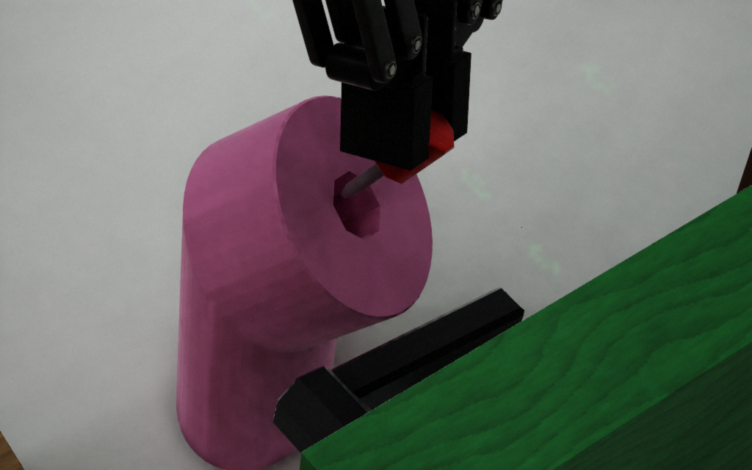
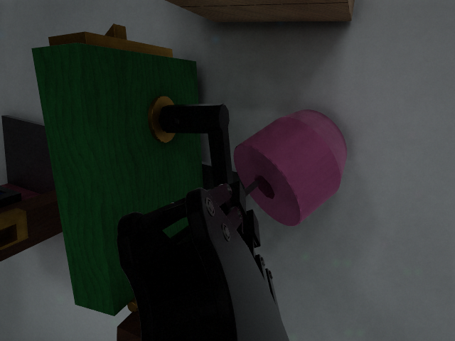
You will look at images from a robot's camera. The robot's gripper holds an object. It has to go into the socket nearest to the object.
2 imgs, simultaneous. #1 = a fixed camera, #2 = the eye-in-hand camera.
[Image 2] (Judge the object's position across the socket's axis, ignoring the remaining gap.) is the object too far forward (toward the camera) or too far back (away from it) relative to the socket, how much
too far forward, 7.5 mm

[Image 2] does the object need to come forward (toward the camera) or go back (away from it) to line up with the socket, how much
back, 7.5 mm

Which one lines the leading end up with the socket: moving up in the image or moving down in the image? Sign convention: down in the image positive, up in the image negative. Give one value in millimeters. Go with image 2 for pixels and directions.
4.2

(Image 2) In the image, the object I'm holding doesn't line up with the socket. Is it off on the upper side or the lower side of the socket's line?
upper

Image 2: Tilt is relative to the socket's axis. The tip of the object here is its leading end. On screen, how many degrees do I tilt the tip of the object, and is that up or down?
4°, down

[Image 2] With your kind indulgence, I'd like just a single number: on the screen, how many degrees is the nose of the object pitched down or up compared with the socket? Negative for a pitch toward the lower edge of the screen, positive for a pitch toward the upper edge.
+4°

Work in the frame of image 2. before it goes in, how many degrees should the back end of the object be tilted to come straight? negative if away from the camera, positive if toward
-9°

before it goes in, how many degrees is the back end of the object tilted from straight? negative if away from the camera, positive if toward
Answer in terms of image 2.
+9°
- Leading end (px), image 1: [342, 195]
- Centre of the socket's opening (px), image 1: [357, 205]
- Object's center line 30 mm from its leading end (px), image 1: [428, 135]
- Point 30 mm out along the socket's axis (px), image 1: [454, 165]
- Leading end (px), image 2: [259, 180]
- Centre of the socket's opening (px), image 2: [264, 186]
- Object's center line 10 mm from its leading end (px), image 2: [246, 191]
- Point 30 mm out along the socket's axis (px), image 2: [222, 218]
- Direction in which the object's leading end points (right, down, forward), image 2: [0.69, -0.54, 0.48]
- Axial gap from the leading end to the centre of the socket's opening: 3.3 mm
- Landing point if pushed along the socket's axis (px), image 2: [263, 177]
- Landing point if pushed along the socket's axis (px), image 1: [332, 199]

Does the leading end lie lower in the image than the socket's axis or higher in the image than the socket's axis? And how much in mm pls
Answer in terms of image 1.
Higher, 3.4 mm

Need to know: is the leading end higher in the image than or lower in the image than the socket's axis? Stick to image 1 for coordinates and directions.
Higher

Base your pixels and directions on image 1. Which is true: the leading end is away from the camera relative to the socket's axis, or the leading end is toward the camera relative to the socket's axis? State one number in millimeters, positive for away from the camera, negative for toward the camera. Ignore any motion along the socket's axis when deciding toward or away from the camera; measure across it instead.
-7.9
